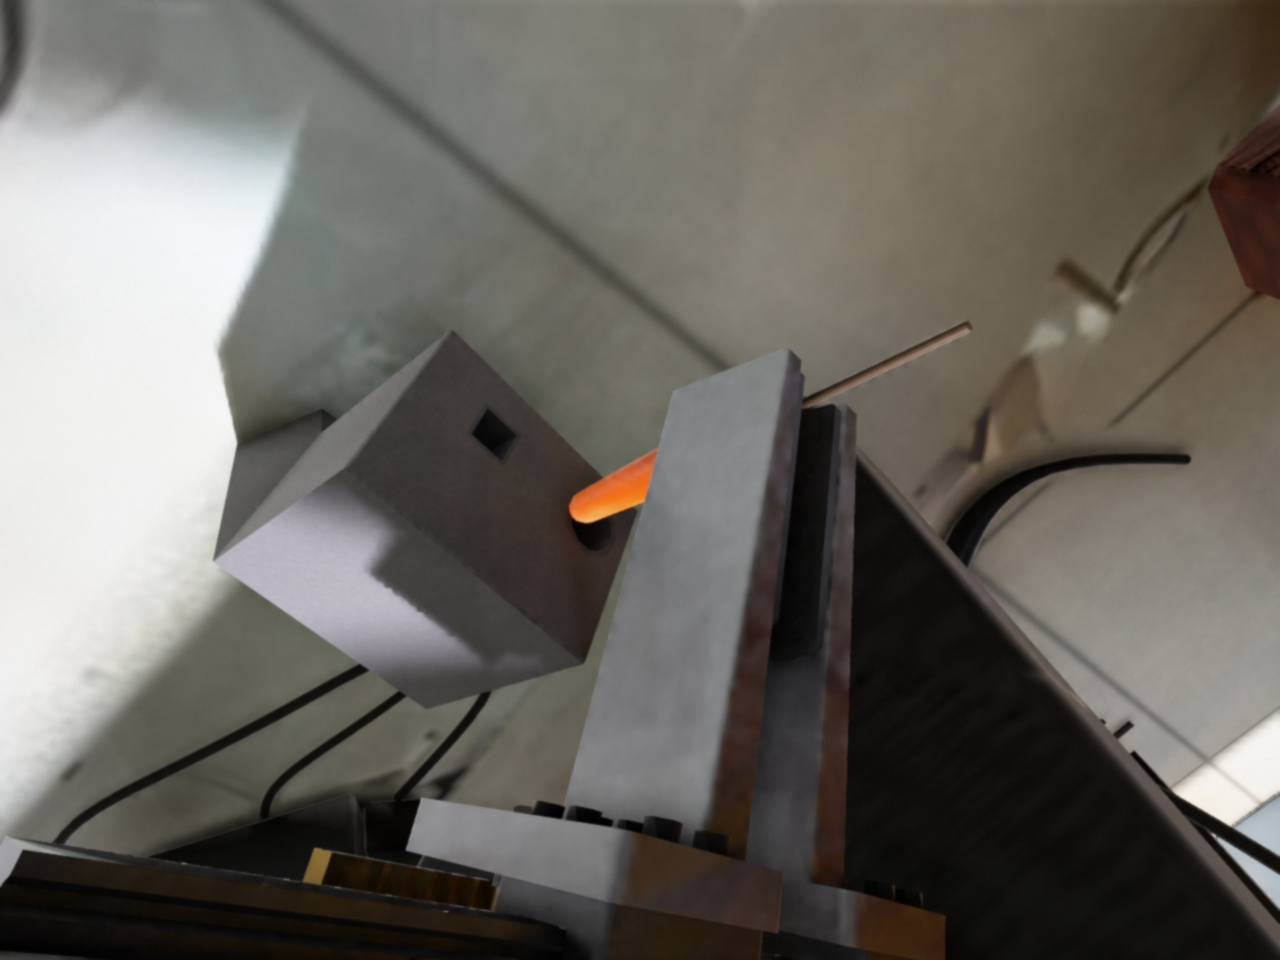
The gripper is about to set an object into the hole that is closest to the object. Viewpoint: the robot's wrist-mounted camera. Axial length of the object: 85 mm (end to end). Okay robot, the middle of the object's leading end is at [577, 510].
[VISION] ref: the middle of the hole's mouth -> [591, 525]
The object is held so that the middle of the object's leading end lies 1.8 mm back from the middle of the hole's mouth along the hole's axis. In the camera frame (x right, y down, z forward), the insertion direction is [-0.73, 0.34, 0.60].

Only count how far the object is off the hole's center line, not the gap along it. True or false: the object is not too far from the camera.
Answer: True
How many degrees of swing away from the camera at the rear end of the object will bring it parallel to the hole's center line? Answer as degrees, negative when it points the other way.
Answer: 0
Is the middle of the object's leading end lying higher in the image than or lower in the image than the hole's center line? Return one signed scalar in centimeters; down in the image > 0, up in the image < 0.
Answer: -0.41
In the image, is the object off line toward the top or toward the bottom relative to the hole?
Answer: Toward the top
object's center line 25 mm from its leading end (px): [665, 469]
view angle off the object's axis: 49 degrees
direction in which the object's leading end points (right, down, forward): [-0.73, 0.35, 0.59]
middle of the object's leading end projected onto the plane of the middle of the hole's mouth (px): [572, 513]
